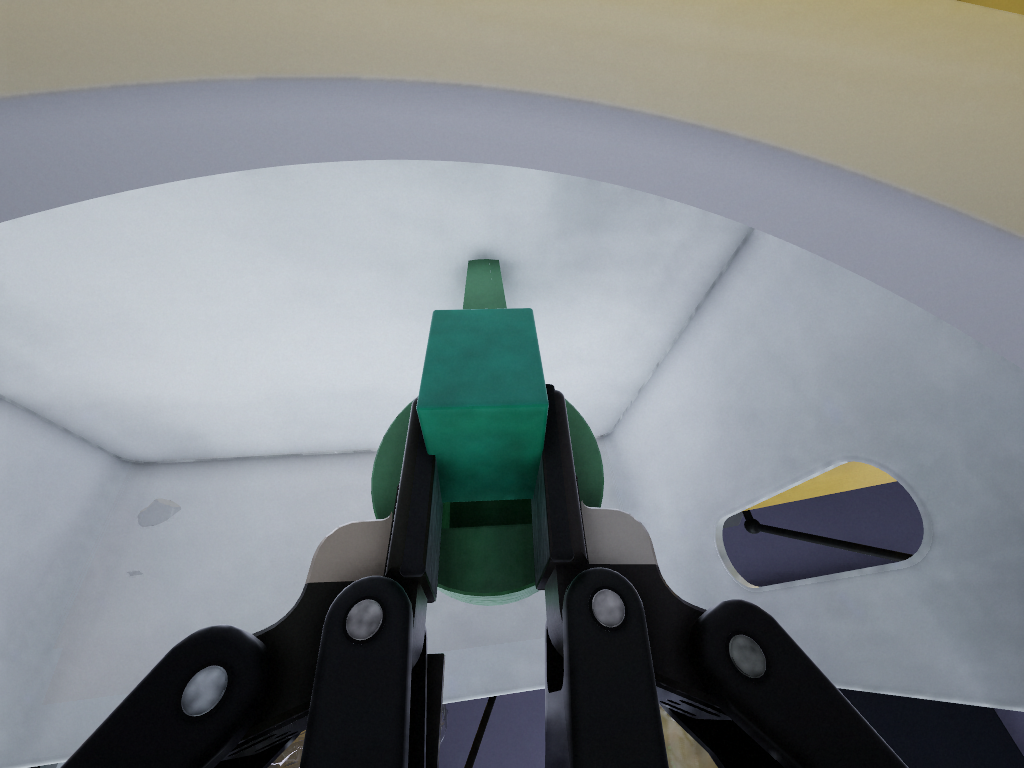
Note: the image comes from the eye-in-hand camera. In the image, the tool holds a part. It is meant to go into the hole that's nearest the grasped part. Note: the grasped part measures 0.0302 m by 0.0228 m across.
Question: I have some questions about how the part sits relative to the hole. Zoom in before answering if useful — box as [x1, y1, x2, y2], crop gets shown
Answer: [320, 230, 620, 530]
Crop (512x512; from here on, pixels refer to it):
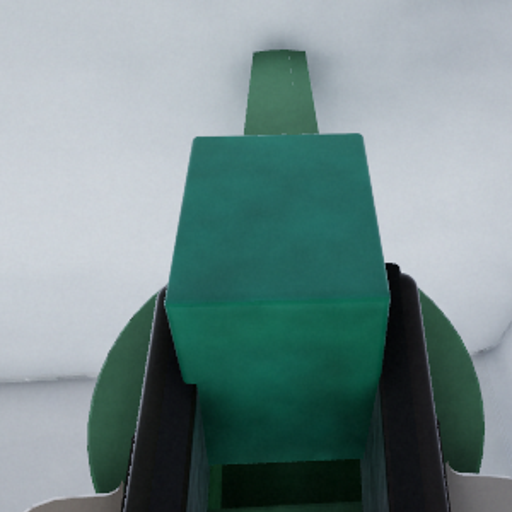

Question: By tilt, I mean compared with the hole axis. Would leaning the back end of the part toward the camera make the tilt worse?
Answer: No

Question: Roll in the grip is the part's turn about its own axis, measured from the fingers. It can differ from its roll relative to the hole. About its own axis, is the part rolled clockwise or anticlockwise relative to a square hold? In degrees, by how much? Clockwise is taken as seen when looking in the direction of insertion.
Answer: Anticlockwise, 1 degree

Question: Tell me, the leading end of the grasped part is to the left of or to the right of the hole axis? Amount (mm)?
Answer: Right, 0.3 mm

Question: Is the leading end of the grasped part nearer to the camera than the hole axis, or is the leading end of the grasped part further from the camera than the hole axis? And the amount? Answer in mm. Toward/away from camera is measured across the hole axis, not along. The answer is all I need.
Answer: Further, 0.8 mm

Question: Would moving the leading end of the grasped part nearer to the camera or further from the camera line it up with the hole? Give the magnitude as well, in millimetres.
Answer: Nearer, 0.8 mm
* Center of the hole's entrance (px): x=287, y=399
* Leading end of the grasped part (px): x=287, y=372
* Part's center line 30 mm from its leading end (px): x=279, y=221
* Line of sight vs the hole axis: 22 degrees
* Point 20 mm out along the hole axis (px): x=283, y=344
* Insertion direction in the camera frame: [-0.02, 0.56, 0.83]
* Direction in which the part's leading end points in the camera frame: [-0.01, 0.72, 0.70]

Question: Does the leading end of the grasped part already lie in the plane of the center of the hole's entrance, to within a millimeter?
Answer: No
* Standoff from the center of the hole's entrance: 9.1 mm
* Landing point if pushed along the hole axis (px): x=289, y=395
